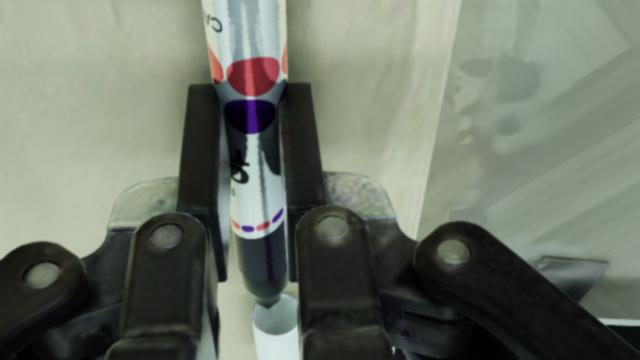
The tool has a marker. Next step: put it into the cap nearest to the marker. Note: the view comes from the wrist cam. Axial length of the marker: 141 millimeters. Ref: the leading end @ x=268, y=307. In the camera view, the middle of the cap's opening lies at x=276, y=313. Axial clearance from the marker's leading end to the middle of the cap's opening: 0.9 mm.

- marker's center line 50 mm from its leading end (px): x=259, y=190
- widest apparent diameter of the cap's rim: 49 px
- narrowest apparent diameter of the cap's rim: 41 px
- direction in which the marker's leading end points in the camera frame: [-0.01, 0.68, 0.73]
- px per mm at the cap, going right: 3.5
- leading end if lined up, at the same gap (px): x=276, y=311

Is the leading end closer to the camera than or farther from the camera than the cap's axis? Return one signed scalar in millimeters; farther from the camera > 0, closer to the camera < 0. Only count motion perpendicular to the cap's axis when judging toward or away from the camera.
2

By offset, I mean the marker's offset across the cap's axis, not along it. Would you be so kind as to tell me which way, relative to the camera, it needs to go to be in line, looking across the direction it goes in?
Toward the camera

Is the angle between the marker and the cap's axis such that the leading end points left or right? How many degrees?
left, 1 deg

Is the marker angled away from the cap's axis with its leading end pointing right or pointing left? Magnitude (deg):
left, 1 deg

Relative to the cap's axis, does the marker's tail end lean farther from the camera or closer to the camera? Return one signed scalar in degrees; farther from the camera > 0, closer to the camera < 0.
-1
